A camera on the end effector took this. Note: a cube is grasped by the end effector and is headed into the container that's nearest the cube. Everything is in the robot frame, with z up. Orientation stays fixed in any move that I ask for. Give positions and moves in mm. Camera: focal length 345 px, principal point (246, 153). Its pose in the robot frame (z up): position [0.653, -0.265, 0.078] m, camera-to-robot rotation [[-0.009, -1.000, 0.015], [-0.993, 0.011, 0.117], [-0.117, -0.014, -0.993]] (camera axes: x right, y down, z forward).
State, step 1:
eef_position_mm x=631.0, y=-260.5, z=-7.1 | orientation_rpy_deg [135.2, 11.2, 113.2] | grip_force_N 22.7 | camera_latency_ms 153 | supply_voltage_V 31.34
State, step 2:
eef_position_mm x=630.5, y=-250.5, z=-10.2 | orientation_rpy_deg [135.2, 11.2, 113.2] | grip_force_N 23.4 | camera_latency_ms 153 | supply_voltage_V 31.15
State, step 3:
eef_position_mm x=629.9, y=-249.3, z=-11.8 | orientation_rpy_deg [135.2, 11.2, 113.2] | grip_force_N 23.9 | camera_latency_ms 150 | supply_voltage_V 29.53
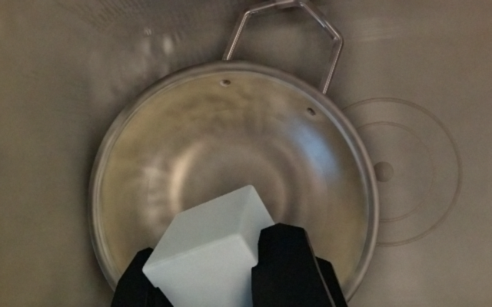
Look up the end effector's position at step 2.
x=630.5, y=-250.5, z=-10.2
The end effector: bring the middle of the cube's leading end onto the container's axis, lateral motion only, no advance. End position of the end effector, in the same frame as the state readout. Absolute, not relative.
x=634.0, y=-243.8, z=-11.8
